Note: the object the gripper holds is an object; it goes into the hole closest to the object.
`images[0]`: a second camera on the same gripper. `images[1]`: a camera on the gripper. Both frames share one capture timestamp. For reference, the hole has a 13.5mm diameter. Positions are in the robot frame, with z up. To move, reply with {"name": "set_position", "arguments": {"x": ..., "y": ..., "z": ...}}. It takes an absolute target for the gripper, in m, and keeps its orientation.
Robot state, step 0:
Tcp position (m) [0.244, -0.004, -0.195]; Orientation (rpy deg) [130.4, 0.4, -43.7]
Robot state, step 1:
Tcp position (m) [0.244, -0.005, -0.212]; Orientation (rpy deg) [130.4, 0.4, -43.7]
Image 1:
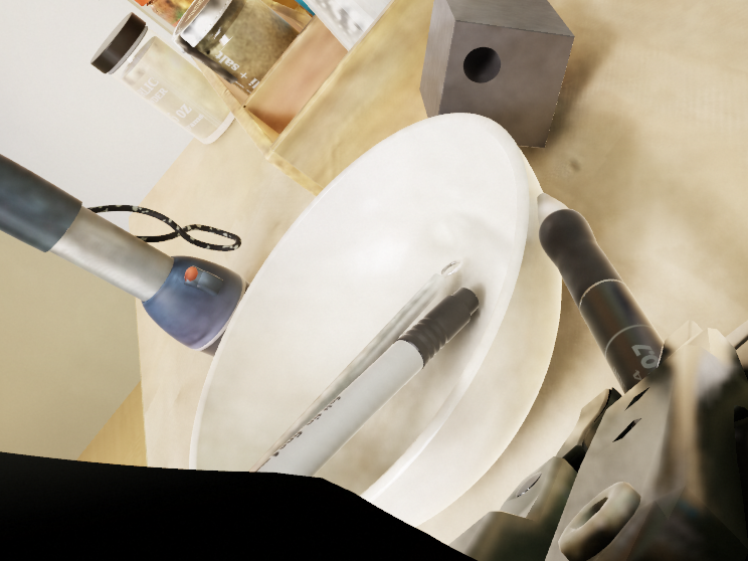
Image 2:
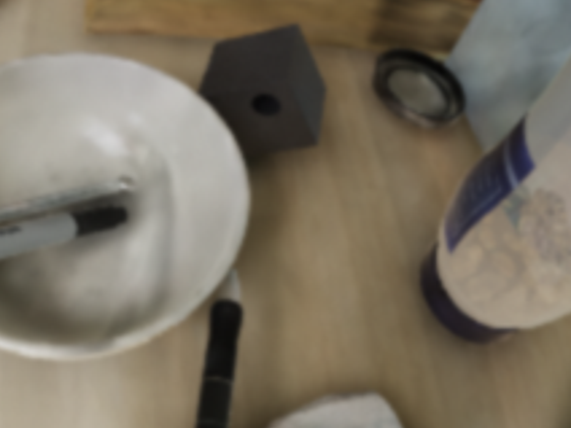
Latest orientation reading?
[130.4, 0.4, -43.7]
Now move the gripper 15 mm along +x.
{"name": "set_position", "arguments": {"x": 0.259, "y": -0.005, "z": -0.212}}
